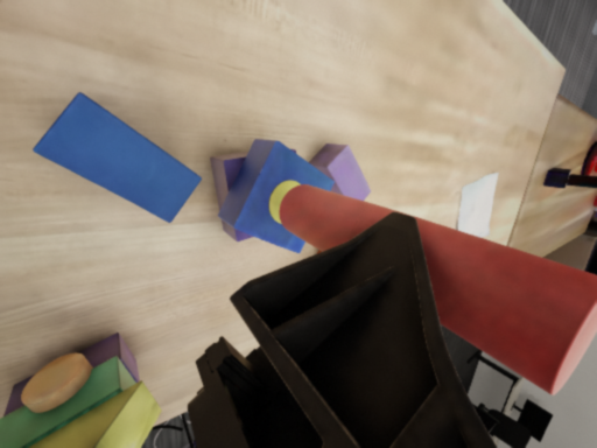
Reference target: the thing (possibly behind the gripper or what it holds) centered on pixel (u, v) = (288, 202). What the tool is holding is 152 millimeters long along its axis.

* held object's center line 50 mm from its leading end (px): [346, 230]
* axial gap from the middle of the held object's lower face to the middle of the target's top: 32.6 mm
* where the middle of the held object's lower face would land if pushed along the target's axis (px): [278, 199]
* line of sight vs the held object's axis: 36 deg
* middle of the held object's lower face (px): [301, 209]
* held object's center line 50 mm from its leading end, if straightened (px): [350, 229]
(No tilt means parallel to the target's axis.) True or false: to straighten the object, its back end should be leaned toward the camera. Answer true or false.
false
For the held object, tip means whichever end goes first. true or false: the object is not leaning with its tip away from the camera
false
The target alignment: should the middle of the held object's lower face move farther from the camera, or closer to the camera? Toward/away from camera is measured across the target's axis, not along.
farther
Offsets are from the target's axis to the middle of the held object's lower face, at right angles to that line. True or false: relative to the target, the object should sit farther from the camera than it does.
True
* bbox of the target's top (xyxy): [269, 180, 306, 224]
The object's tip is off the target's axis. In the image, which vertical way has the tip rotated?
Up
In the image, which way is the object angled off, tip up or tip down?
Tip up
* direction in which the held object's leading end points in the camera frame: [-0.52, -0.29, 0.80]
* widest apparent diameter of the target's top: 45 px
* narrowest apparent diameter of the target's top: 36 px
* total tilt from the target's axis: 3 deg
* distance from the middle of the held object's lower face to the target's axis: 10.8 mm
